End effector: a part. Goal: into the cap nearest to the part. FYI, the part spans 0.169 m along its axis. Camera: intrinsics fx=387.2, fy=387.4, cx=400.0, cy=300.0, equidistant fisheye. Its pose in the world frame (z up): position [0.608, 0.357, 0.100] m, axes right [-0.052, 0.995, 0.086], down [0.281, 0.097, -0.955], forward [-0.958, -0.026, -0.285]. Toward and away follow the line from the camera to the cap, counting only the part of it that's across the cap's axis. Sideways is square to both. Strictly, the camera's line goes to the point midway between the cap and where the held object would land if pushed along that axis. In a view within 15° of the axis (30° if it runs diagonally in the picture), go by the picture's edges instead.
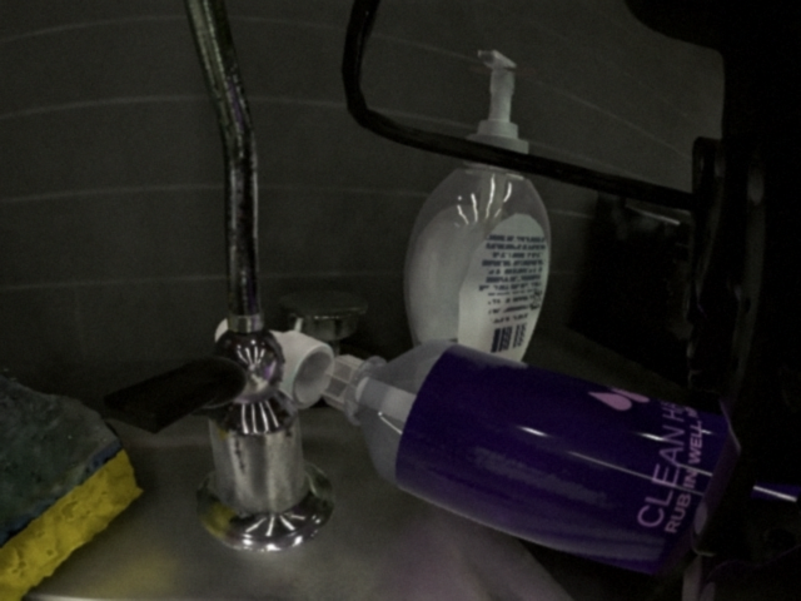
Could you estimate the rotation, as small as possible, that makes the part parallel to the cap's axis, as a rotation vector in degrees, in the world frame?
[-2, 1, 1]
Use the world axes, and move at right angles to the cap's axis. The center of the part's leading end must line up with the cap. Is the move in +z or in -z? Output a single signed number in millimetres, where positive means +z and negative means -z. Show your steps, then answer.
Move down in the image ≈ 3.0 mm, along [0.52, -0.30, -0.80]
Move away from the camera ≈ 0.4 mm, along [-0.73, 0.33, -0.60]
z: 3.0 × -0.8 + 0.4 × -0.6 = -2.6 mm
=> -2.6
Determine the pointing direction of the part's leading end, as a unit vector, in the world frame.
[-0.46, -0.89, 0.02]
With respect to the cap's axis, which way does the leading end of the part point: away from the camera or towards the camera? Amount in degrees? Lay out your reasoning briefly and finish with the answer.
If it were straight, the part would be seen about 60° from end-on
It's seen about 58° from end-on
Its back end leans 60 - 58 = 2° towards the camera, so its leading end points away from the camera
=> Away, 2°
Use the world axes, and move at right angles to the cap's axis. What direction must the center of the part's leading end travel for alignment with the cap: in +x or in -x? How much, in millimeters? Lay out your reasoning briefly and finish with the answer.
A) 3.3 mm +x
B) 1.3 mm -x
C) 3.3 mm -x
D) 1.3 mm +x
Move down in the image ≈ 3.0 mm, along [0.52, -0.30, -0.80]
Move away from the camera ≈ 0.4 mm, along [-0.73, 0.33, -0.60]
x: 3.0 × 0.52 + 0.4 × -0.73 = 1.3 mm
=> D
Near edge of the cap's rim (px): (298, 370)
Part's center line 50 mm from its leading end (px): (473, 433)
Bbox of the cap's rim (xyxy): [294, 350, 331, 402]
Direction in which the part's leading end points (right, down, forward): [-0.86, -0.23, 0.46]
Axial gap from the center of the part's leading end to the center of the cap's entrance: 9.5 mm
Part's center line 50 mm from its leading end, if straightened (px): (472, 436)
